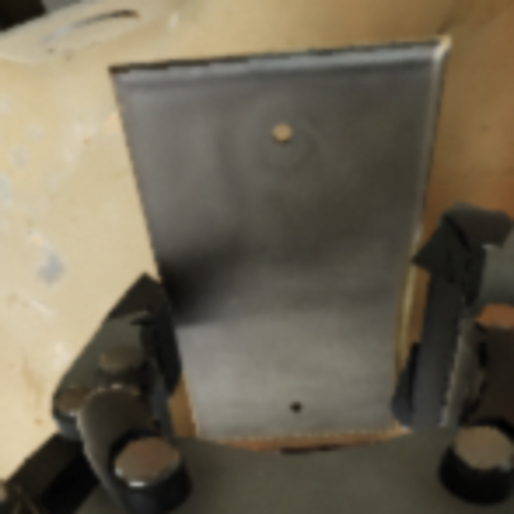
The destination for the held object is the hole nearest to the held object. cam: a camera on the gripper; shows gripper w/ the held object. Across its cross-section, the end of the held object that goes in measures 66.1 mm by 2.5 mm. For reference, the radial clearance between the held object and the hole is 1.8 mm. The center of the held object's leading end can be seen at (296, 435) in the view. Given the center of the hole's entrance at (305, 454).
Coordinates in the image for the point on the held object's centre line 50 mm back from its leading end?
(291, 312)
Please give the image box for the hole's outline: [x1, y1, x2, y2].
[201, 440, 409, 469]
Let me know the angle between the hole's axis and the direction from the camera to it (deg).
40°
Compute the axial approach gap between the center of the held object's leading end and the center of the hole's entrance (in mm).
4 mm
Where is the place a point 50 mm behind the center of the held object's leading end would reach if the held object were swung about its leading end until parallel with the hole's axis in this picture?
(291, 312)
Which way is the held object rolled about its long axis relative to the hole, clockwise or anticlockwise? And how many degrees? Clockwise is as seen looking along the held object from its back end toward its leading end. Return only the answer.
Clockwise, 1°
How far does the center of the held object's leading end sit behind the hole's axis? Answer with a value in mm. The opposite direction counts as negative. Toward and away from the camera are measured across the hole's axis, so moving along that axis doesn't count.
5
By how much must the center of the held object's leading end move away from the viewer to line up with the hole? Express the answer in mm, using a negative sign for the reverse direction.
-5
